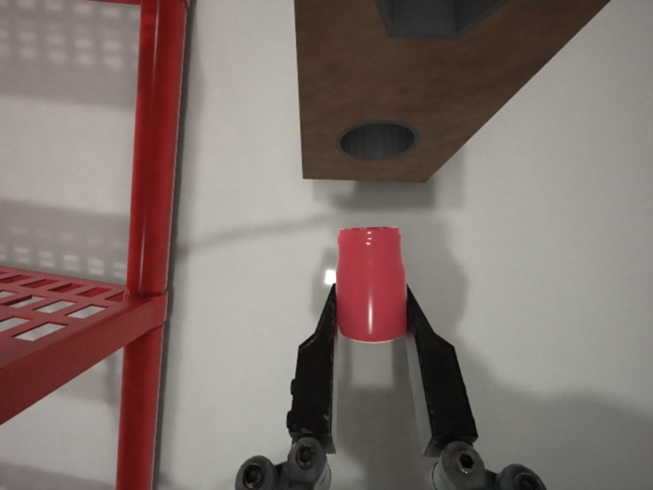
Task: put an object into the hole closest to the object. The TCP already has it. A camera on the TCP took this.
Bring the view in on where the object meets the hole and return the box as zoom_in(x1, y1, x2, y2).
zoom_in(200, 90, 510, 400)
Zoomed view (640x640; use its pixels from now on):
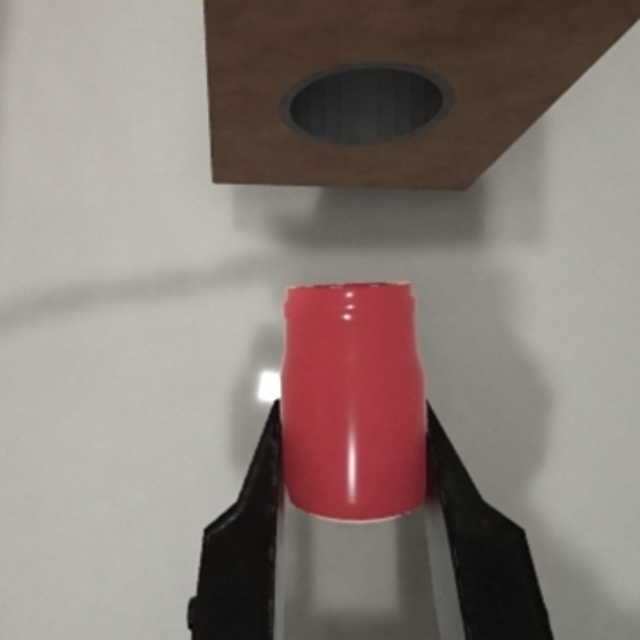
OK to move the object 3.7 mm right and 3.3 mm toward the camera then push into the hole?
No. Tilt the object's rear end 14 degrees toward the camera, pivoting on its leading end. Then make that move, and guide it straight in.
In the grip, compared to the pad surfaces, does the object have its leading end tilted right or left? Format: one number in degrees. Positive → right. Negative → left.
-1
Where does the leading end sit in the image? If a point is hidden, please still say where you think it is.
x=348, y=285
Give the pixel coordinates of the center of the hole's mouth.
x=364, y=109
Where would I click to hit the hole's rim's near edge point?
x=365, y=68
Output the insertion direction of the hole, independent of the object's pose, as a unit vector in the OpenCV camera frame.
[0.01, -0.99, 0.17]
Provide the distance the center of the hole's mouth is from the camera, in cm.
13.3 cm
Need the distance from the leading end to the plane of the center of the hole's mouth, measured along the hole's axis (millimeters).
33.7 mm
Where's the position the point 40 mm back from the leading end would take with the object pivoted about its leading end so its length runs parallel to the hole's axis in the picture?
x=351, y=504
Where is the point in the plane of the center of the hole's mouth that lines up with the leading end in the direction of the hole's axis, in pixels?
x=345, y=118
